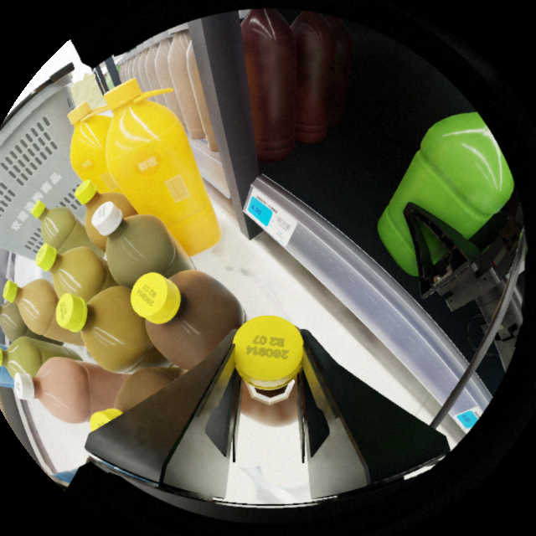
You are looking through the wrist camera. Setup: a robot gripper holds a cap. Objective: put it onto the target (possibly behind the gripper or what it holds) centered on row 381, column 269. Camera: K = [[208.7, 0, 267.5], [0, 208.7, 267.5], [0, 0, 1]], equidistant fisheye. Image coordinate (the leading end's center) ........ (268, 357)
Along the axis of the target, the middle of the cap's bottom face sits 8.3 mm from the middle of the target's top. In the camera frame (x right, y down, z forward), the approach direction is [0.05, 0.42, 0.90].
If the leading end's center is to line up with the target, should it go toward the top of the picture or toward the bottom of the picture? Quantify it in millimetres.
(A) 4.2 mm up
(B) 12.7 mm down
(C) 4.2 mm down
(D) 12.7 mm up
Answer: B
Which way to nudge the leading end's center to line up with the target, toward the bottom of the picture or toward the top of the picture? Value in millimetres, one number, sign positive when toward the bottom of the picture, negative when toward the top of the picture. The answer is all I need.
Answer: 12.7
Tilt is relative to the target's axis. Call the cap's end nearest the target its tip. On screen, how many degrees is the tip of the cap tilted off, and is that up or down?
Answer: 16°, down
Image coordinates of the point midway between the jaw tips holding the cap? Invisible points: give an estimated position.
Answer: (268, 340)
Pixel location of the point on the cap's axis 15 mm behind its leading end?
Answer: (267, 347)
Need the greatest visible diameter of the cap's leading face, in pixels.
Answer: 67 px
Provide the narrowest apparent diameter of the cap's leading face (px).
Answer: 62 px
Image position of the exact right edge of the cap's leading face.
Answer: (301, 357)
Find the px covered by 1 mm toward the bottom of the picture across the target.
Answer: 1.9
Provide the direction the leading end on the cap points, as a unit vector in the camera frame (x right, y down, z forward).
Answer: [0.01, 0.66, 0.75]
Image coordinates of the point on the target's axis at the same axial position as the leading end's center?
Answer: (268, 383)
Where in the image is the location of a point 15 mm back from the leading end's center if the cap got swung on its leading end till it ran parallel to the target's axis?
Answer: (266, 357)
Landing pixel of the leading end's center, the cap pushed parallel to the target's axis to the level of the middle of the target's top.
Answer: (269, 357)
